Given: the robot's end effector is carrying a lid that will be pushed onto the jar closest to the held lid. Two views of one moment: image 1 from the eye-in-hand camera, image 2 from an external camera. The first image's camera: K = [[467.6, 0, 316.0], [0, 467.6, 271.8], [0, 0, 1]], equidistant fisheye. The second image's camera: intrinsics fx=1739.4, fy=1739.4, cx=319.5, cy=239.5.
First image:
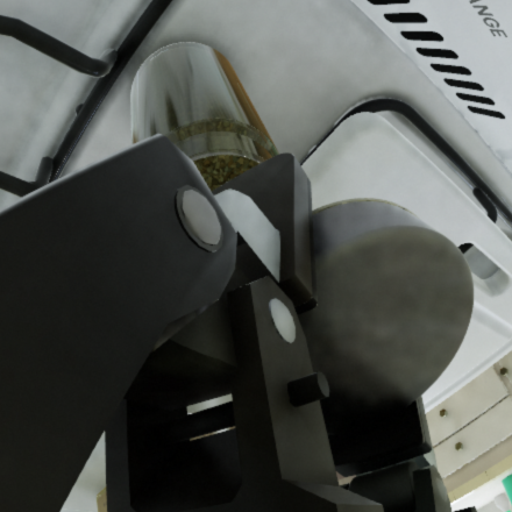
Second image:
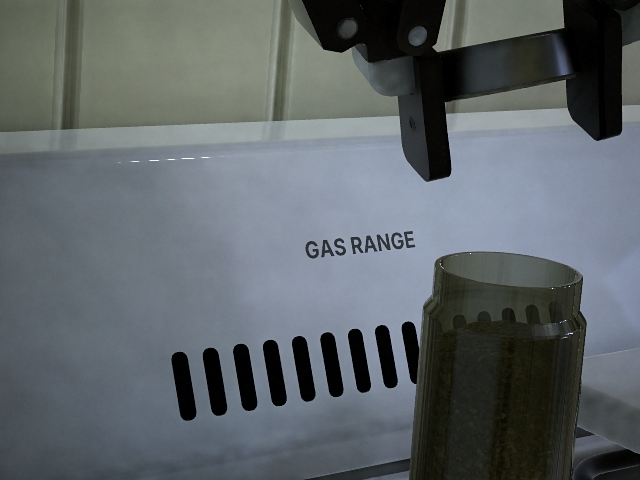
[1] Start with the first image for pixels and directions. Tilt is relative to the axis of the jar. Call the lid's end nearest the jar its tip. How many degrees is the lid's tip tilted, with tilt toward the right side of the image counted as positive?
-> -8°
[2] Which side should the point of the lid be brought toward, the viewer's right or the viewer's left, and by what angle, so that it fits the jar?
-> The viewer's right, 8°
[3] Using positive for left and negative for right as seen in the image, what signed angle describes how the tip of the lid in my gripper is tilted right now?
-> 8°
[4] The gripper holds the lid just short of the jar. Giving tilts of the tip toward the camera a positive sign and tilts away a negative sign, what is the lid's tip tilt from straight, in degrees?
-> -15°
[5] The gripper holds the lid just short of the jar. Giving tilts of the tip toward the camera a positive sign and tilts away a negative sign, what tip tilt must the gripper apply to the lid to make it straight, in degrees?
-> +15°
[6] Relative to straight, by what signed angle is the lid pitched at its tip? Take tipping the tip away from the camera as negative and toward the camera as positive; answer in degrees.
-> -15°
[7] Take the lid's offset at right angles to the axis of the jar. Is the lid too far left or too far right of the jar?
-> right
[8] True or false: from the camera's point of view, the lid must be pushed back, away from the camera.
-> True
